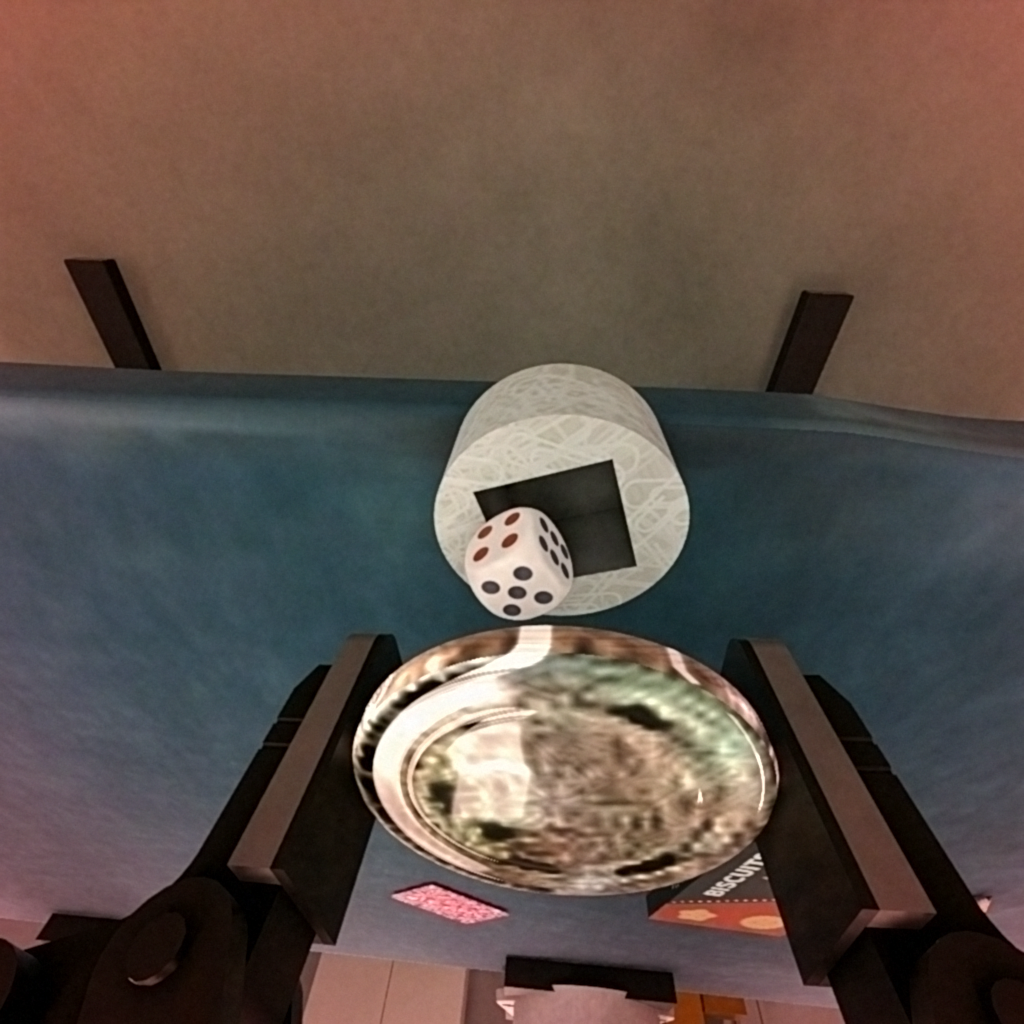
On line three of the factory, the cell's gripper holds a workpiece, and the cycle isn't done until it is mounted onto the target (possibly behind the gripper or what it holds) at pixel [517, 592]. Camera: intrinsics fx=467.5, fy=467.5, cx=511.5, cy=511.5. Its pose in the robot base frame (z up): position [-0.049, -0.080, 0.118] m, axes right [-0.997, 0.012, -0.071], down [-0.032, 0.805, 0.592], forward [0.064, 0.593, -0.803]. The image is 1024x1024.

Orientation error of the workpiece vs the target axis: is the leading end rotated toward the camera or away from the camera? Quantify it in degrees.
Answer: away, 6°

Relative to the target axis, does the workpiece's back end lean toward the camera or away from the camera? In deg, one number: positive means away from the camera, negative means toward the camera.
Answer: -6

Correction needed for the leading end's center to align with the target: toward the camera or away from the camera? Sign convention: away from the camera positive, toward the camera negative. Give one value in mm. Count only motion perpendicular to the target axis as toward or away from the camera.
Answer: -4

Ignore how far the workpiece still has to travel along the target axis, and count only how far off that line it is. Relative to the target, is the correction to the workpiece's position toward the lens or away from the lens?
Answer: Toward the lens

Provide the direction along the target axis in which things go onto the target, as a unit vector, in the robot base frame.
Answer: [0.00, 0.00, -1.00]

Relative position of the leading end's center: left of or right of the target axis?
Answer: right

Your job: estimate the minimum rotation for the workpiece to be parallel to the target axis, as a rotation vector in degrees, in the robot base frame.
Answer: [-6, -1, 0]

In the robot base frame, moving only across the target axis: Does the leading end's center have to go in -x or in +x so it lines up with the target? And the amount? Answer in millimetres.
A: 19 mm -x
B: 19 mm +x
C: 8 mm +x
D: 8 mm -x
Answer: C
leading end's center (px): (556, 774)
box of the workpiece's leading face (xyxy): [359, 625, 769, 871]
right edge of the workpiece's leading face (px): (762, 791)
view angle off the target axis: 46°
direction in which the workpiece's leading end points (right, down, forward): [0.08, -0.50, 0.86]

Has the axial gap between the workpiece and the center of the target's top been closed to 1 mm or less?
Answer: no
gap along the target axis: 32 mm
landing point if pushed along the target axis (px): (555, 609)
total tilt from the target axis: 6°
